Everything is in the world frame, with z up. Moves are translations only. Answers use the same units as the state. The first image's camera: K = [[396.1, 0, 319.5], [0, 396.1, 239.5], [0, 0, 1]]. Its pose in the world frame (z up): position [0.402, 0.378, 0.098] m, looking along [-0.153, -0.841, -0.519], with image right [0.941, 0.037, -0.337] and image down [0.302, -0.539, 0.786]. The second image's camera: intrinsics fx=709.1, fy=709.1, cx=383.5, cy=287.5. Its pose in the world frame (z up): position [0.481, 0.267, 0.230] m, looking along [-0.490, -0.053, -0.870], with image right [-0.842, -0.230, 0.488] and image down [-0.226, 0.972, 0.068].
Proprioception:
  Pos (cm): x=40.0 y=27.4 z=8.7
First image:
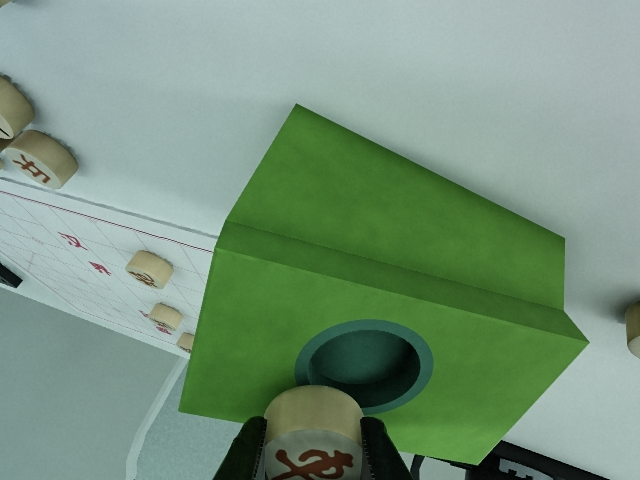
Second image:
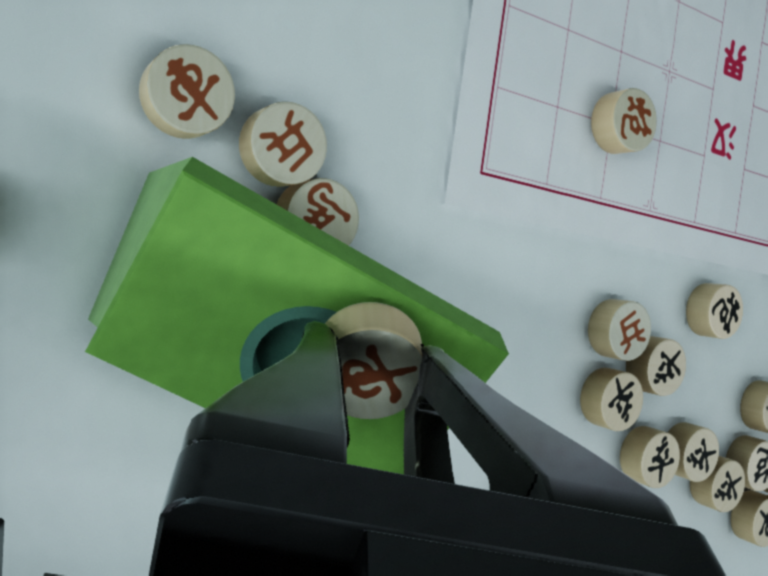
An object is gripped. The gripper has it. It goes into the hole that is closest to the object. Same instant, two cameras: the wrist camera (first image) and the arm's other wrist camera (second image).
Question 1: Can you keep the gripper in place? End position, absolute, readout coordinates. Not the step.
x=40.0 y=27.4 z=8.7
